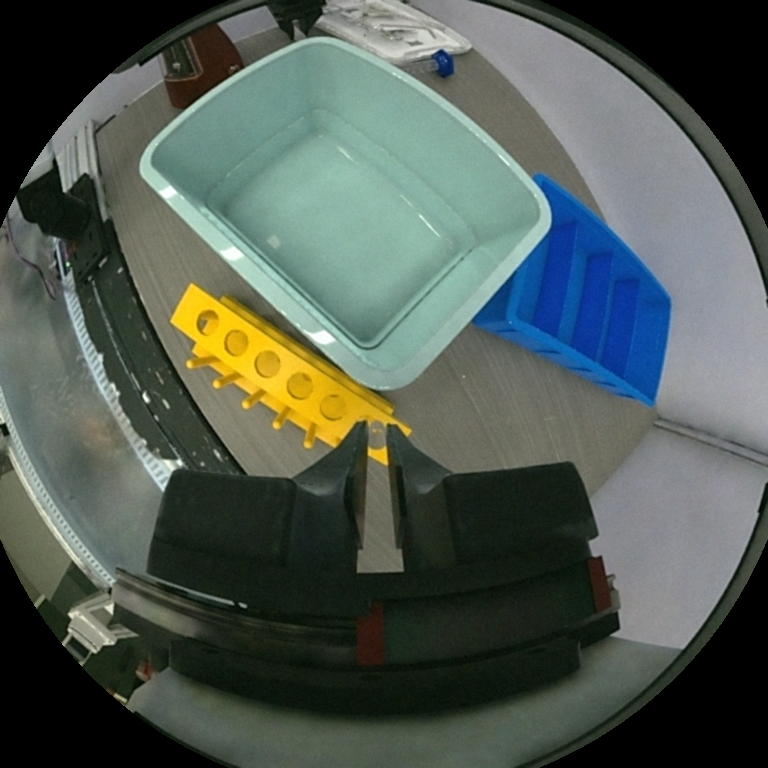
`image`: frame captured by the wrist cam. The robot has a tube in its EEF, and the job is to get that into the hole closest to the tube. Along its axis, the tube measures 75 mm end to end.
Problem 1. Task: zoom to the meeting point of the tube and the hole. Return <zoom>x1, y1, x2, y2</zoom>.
<zoom>320, 380, 420, 480</zoom>
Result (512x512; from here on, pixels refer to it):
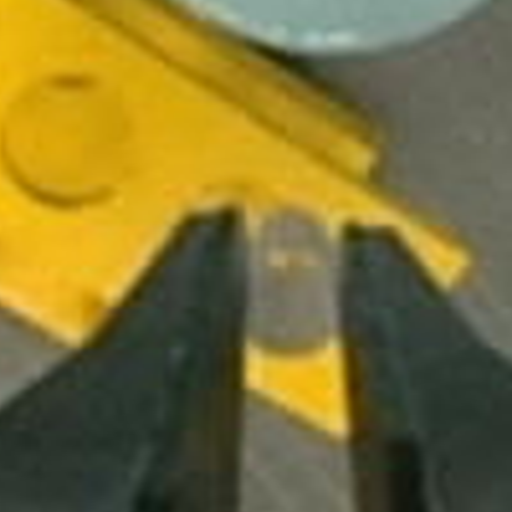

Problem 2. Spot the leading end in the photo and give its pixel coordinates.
(292, 242)

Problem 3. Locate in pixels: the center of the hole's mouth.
(236, 246)

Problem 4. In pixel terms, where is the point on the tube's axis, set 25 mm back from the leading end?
(291, 256)

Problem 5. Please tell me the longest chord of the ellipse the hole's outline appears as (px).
134

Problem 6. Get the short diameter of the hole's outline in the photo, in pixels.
126

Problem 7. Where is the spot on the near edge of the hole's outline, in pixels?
(212, 186)

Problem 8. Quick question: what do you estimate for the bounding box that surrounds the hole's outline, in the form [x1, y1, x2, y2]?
[169, 182, 303, 309]

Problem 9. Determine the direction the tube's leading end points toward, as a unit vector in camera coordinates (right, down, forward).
[-0.02, 0.07, 1.00]

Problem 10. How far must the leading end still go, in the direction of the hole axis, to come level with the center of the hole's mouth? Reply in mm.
Hard to tell from this far: about 9 to 33 mm. A closer look would settle it.

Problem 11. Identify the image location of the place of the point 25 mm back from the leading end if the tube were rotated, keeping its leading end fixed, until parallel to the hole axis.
(318, 297)

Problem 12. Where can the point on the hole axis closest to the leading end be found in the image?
(246, 277)

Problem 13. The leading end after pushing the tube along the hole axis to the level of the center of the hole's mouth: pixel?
(279, 213)

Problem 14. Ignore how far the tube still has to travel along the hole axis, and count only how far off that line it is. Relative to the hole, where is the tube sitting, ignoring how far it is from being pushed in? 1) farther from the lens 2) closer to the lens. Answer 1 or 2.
2

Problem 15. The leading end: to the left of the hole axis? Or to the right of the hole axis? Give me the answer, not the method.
right

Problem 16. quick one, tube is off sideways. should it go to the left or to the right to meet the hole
to the left

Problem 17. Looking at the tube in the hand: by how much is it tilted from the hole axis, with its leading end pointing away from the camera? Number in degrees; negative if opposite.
15

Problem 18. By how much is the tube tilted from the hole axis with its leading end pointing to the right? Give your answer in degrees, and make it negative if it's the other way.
3

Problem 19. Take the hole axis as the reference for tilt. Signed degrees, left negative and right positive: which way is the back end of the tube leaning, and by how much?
-3°

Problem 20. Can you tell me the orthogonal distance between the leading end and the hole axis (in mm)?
8.8
